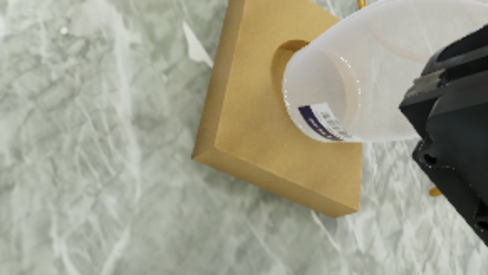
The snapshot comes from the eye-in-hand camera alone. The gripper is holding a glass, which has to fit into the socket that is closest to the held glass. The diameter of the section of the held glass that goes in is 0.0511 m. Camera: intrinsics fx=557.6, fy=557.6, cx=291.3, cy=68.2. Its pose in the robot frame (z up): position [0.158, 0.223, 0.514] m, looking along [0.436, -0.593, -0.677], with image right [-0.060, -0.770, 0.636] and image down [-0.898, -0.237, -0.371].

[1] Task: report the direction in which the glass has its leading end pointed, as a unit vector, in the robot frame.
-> [0.17, -0.10, -0.98]

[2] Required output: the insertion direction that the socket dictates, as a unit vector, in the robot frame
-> [0.00, 0.00, -1.00]

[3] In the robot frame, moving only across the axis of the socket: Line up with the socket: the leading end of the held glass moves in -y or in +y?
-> -y

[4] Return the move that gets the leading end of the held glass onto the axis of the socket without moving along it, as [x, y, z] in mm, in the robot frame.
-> [11.2, -6.0, 0.0]

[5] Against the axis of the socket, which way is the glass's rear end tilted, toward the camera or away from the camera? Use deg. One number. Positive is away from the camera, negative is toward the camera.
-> -10

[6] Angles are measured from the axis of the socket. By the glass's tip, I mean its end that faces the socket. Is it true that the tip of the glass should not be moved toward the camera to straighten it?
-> No

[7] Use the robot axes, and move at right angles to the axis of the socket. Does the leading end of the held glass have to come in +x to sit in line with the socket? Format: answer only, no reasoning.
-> Yes

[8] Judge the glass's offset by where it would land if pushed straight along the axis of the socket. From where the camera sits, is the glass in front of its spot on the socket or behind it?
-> in front

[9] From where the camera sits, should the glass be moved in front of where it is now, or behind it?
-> behind
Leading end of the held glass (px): [322, 93]
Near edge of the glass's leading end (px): [286, 111]
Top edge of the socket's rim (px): [287, 41]
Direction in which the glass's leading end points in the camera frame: [-0.56, 0.24, 0.80]
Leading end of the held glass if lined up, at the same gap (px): [329, 75]
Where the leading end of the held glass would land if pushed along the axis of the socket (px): [303, 103]
